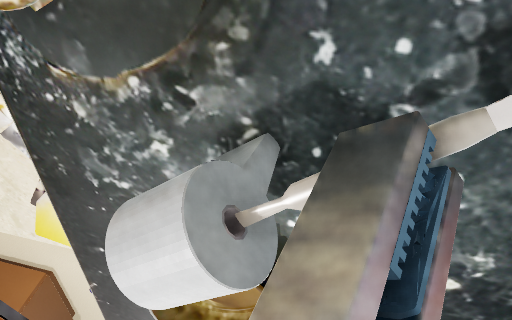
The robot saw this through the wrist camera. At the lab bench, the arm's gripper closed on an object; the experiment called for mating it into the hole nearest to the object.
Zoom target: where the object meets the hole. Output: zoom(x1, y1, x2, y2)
zoom(180, 160, 320, 300)
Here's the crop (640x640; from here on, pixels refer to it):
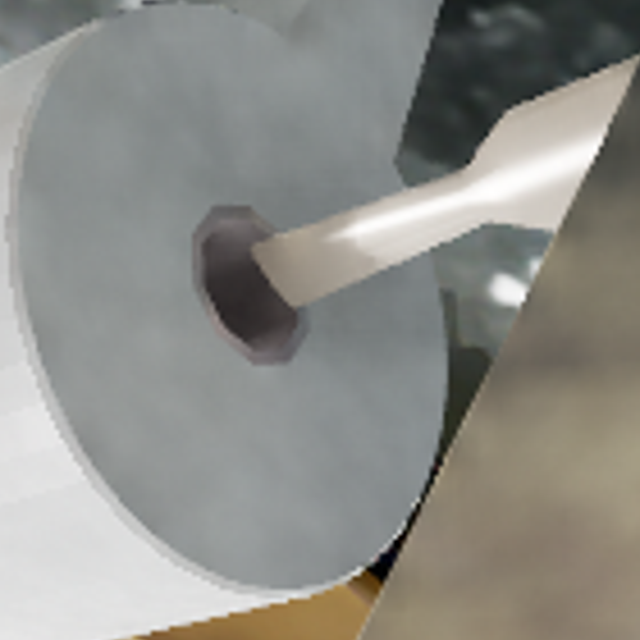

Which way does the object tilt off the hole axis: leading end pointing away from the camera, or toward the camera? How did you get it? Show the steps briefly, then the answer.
If it were straight, the object would be seen about 49° from end-on
It's seen about 55° from end-on
Its rear end leans 55 - 49 = 6° away from the camera, so its leading end points toward the camera
So: toward

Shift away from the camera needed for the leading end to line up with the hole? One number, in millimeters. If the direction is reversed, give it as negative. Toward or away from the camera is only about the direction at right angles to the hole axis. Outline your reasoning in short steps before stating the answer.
Leading end at [273, 277], hole at [251, 284]
Gap along the axis ≈ 3.5 mm
Pushed straight in, it lands at [238, 289]
Its miss has a component of 14.1 px toward the camera
Scale that way ≈ 9.2 px/mm
Offset = 14.1 / 9.2 = 1.5 mm
So: 1.5

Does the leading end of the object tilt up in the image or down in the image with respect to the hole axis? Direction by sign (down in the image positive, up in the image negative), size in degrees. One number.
2
